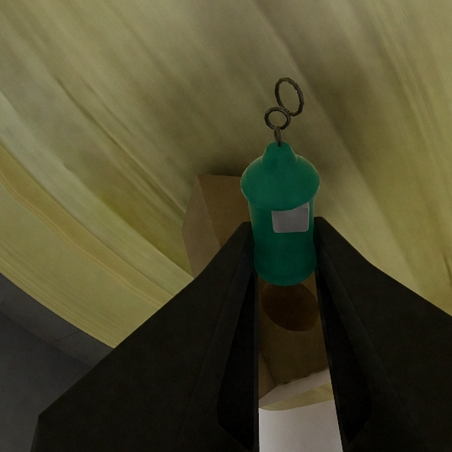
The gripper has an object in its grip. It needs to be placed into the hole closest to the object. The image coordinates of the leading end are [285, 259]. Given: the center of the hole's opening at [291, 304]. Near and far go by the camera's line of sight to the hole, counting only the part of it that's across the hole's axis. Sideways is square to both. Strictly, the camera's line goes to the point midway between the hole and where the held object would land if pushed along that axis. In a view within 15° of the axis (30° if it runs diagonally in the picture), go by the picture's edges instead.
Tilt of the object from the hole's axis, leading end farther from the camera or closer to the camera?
Farther

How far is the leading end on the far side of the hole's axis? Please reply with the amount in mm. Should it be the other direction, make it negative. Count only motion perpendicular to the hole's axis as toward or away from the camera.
-5.7

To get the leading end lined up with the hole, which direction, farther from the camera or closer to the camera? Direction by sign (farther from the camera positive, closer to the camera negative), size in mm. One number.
5.7

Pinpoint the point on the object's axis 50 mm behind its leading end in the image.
[276, 101]

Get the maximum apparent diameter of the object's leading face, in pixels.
64 px

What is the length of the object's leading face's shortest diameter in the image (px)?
52 px

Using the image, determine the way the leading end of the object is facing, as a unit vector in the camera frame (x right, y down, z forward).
[0.00, 0.72, 0.70]

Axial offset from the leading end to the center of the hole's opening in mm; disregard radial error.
21.8 mm

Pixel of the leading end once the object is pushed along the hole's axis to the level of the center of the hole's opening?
[260, 298]

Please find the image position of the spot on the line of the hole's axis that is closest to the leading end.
[319, 268]

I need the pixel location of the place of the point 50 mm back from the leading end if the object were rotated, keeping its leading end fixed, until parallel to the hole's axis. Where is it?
[375, 112]

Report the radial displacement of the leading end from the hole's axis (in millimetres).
11.7 mm
